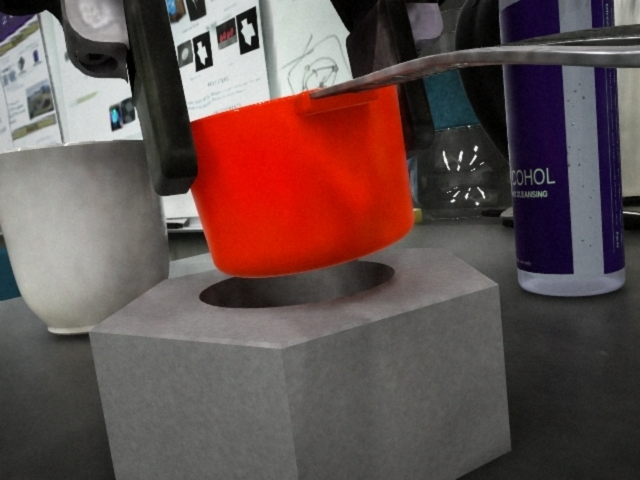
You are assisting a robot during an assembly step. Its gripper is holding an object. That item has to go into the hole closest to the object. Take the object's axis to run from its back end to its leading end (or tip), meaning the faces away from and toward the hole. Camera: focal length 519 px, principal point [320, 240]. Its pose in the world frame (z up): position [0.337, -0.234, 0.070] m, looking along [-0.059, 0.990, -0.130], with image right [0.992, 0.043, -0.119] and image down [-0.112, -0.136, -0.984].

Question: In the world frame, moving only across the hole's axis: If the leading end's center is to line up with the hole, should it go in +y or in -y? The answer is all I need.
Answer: +y
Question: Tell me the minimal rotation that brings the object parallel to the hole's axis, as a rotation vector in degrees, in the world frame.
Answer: [-4, 5, 0]
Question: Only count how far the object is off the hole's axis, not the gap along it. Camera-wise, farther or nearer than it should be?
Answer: Nearer
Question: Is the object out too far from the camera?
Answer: No
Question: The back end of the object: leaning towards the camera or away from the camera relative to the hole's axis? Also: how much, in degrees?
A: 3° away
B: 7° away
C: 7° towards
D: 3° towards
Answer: D
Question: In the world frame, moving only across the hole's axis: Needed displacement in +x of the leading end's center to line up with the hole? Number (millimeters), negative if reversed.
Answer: -7.1
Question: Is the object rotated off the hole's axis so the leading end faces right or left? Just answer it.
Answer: Right
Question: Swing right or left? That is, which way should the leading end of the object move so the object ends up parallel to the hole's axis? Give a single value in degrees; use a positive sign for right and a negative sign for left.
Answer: -6
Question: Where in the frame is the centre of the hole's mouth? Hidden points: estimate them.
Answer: [297, 280]
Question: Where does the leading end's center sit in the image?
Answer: [316, 248]
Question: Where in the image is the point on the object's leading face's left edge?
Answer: [220, 269]
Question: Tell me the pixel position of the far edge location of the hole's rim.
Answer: [297, 264]
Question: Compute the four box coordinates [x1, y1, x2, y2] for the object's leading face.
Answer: [219, 222, 413, 281]
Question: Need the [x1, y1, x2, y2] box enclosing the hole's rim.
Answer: [199, 260, 394, 308]
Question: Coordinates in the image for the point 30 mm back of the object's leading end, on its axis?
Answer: [289, 129]
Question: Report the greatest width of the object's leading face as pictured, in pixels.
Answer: 200 px
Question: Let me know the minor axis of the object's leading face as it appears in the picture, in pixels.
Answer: 41 px
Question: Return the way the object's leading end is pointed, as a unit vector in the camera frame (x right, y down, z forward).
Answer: [0.21, 0.96, 0.19]
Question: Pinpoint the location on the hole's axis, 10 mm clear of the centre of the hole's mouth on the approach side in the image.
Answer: [293, 245]
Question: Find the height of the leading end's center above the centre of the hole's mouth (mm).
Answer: 10.3 mm
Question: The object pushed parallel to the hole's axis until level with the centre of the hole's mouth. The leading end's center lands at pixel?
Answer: [320, 287]
